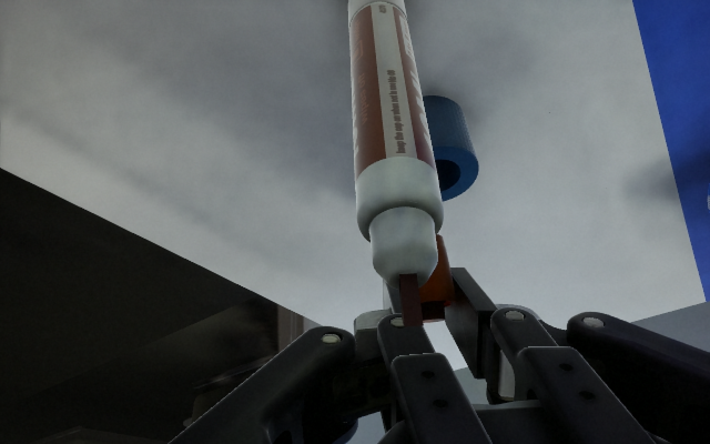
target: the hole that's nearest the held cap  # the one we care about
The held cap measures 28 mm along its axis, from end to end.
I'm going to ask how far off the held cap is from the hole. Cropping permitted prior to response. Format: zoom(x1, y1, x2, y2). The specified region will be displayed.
zoom(270, 100, 540, 370)
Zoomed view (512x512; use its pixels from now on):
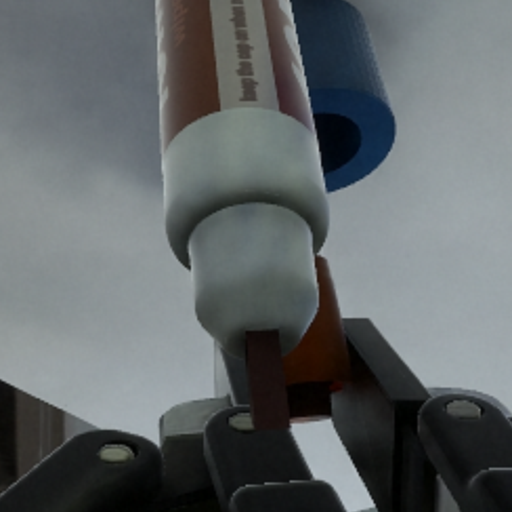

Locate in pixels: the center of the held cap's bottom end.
(288, 265)

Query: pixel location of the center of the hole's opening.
(314, 146)

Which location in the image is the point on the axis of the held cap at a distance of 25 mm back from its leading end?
(304, 401)

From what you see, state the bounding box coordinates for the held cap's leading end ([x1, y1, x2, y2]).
[248, 253, 328, 277]

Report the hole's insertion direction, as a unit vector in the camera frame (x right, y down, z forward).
[-0.06, -0.80, 0.59]

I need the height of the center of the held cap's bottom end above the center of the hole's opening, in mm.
26.1 mm

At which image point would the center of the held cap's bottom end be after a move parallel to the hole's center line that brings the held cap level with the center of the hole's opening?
(270, 159)

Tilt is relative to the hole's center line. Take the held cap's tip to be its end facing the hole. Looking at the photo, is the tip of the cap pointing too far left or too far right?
It's pointing too far right.

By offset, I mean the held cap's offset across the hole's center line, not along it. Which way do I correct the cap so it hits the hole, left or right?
right

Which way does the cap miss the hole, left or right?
left

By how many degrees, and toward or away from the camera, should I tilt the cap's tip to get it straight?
17 degrees, away from the camera.
